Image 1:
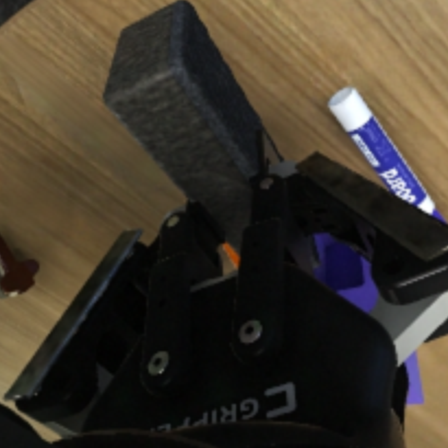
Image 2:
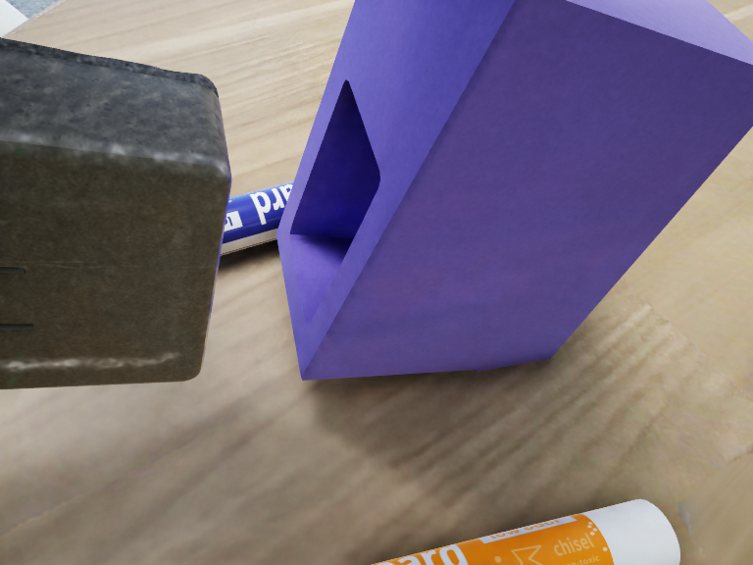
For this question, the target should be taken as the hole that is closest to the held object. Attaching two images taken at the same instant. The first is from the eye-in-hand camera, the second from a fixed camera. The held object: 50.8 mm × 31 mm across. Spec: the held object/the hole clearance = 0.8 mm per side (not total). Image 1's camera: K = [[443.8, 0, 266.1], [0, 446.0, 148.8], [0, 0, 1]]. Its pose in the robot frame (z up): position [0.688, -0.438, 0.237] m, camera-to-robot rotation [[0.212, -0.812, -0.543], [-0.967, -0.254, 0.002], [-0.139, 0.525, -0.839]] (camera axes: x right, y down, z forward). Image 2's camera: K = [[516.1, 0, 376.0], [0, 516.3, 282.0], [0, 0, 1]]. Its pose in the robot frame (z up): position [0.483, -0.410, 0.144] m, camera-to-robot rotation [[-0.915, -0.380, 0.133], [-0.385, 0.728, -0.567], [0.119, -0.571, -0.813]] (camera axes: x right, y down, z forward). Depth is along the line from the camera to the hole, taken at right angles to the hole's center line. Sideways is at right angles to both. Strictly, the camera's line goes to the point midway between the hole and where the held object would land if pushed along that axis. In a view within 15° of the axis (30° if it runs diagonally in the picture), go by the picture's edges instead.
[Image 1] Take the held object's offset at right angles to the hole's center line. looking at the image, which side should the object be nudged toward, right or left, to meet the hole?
right

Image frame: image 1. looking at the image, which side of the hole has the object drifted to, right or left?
left

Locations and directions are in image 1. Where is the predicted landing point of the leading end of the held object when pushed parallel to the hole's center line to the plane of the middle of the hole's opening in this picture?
(305, 262)

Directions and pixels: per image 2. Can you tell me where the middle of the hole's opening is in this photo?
(325, 213)

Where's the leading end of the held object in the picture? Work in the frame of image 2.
(210, 238)

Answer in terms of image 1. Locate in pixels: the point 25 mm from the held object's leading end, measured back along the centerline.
(266, 209)

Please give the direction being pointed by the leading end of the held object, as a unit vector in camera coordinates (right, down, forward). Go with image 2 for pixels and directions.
[0.91, 0.03, 0.41]

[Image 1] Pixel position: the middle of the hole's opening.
(331, 247)

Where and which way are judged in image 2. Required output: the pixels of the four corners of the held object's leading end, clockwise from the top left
(220, 78), (236, 171), (202, 381), (195, 278)

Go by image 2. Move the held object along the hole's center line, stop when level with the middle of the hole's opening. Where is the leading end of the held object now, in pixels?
(346, 246)

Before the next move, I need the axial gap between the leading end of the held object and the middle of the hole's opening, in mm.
27.6

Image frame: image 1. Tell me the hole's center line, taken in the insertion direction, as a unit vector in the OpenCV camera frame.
[0.43, 0.64, 0.64]

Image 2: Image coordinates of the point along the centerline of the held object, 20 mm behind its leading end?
(89, 231)

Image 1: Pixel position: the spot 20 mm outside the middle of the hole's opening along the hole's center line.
(318, 228)

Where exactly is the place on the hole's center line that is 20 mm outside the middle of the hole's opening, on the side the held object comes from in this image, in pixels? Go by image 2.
(238, 205)

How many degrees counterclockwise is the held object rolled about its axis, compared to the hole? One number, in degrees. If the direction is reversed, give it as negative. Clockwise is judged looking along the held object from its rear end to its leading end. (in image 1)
10

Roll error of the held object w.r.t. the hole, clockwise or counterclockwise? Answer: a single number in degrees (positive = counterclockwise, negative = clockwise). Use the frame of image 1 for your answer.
10

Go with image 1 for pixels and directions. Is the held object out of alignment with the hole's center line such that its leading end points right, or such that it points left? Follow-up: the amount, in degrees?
1° left

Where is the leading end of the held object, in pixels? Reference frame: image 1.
(286, 237)

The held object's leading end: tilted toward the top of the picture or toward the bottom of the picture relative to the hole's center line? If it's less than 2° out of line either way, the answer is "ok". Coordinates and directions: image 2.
ok
